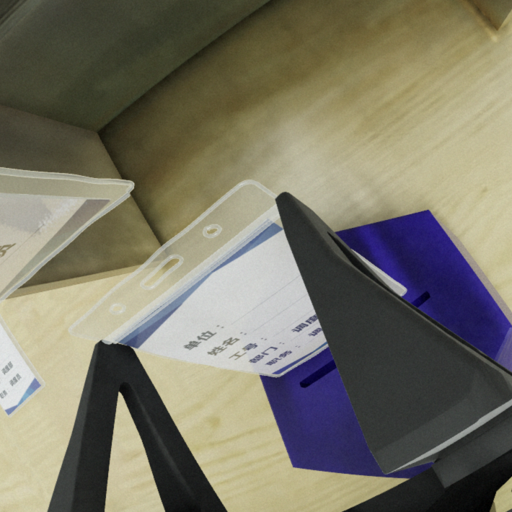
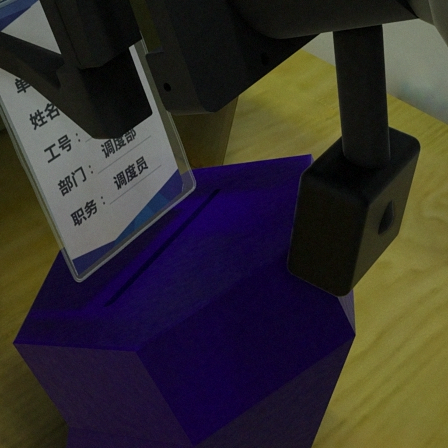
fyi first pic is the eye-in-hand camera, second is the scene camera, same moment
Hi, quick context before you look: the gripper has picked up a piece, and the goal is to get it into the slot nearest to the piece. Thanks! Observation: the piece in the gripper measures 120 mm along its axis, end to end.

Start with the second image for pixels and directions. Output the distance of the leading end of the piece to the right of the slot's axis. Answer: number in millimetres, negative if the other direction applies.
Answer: -6.9
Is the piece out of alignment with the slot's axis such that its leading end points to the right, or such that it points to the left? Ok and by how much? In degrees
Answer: 7° left
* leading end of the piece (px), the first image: (341, 337)
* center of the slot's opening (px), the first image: (362, 344)
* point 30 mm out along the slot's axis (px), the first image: (326, 334)
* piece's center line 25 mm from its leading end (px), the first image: (315, 329)
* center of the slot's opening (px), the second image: (166, 243)
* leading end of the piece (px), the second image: (141, 234)
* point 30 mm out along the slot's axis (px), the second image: (131, 180)
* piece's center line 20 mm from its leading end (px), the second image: (123, 189)
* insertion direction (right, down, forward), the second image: [0.43, 0.81, 0.40]
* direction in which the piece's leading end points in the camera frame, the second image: [0.31, 0.87, 0.39]
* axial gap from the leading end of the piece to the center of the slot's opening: 8.2 mm
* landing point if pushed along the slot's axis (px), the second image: (150, 250)
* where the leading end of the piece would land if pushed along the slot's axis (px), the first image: (350, 340)
